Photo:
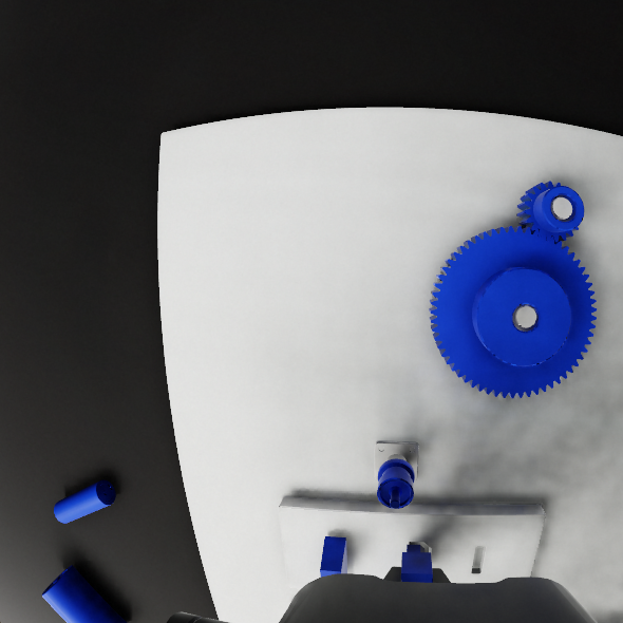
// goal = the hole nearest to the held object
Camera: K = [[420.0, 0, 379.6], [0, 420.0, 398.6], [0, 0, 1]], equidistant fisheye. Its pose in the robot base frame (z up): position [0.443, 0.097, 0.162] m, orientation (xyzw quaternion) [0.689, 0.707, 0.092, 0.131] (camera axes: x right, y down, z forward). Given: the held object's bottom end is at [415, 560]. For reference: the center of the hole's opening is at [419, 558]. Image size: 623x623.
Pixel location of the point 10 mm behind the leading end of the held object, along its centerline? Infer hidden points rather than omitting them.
[415, 572]

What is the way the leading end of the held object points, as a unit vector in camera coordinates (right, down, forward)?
[0.06, -0.18, 0.98]

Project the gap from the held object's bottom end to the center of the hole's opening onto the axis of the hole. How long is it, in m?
0.001 m

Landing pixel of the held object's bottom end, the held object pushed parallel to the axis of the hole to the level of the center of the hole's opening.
[415, 558]

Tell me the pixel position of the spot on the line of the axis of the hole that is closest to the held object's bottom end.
[419, 560]

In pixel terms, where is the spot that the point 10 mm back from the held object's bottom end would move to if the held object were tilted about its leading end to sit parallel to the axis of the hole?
[415, 574]

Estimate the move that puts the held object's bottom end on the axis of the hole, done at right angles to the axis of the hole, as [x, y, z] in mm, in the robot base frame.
[-0.1, 1.9, 0.0]

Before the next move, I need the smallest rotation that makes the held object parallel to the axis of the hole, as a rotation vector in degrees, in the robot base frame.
[0, 8, 0]

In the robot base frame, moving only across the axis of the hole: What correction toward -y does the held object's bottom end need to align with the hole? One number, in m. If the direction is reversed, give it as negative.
-0.002

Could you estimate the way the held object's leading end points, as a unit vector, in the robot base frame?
[0.13, 0.01, -0.99]

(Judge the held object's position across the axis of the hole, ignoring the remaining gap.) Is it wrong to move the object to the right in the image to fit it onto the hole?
No

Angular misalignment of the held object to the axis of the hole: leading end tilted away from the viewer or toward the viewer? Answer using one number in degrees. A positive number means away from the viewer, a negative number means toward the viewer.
8
